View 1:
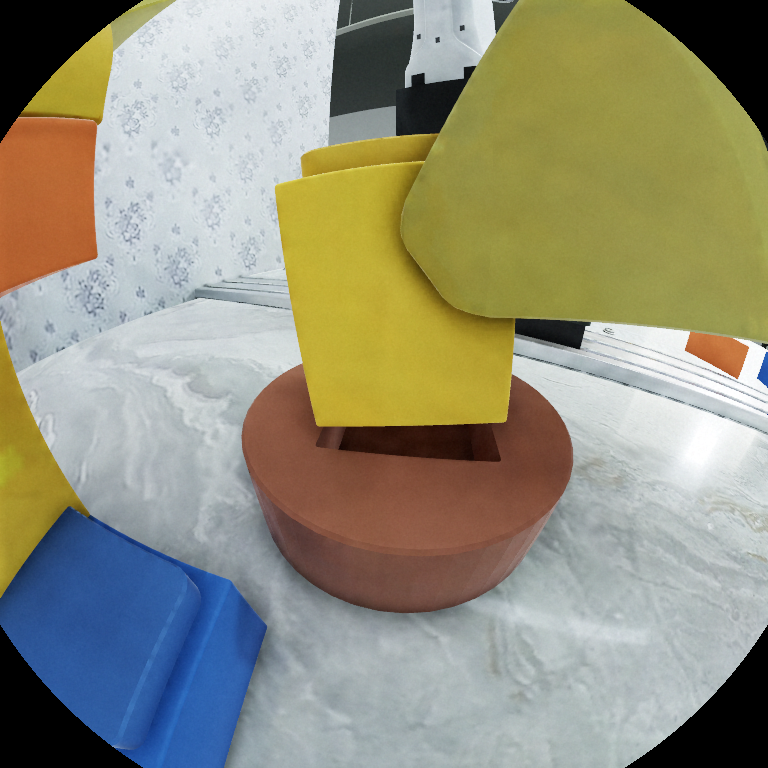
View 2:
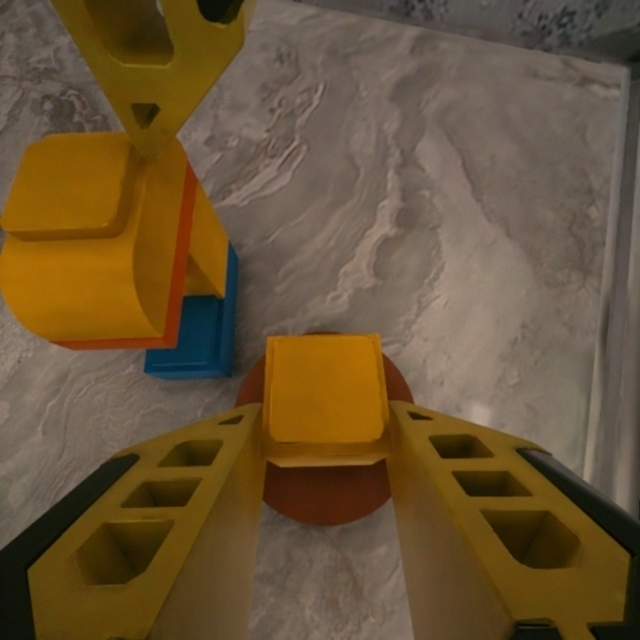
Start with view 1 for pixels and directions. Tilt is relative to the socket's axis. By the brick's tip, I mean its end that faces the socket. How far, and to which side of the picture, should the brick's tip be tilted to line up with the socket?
7° to the left
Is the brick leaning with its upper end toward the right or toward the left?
Its upper end is leaning toward the left.
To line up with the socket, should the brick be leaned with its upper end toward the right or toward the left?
Its upper end should be leaned toward the right.
